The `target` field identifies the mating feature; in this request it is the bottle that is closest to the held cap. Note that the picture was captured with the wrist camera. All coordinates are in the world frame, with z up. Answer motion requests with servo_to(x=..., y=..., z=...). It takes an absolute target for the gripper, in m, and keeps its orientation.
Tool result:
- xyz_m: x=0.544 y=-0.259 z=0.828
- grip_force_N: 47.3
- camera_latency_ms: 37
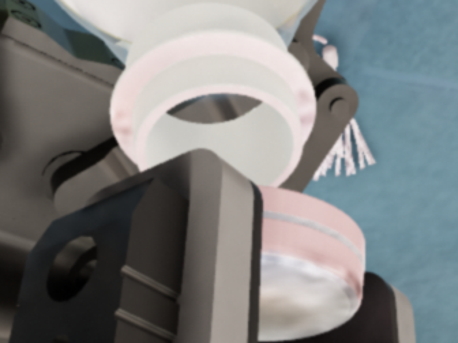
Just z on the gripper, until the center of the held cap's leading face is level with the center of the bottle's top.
servo_to(x=0.544, y=-0.259, z=0.807)

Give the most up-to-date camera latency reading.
37 ms

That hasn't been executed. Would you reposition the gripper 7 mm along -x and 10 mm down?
servo_to(x=0.537, y=-0.259, z=0.818)
